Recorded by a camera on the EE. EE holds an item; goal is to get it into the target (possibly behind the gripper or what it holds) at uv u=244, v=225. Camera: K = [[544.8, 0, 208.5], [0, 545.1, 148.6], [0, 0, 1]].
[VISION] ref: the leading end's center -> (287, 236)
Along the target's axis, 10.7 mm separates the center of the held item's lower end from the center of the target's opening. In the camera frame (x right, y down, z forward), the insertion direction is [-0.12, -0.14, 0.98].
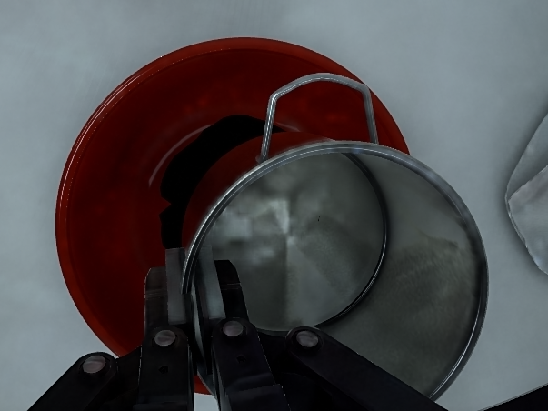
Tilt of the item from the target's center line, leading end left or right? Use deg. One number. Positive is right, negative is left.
2
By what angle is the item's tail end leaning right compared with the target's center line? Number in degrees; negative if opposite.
-2
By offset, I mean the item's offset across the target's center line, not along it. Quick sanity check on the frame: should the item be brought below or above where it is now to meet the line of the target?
Above
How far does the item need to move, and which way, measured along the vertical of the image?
2 mm toward the top
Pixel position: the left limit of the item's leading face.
(182, 239)
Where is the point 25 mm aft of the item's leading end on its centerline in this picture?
(302, 255)
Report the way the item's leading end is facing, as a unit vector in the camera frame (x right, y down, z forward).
[-0.09, -0.13, 0.99]
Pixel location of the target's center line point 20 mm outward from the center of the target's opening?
(253, 238)
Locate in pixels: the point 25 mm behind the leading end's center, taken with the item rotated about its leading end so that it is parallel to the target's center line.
(304, 256)
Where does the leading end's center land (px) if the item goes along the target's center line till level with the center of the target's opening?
(280, 229)
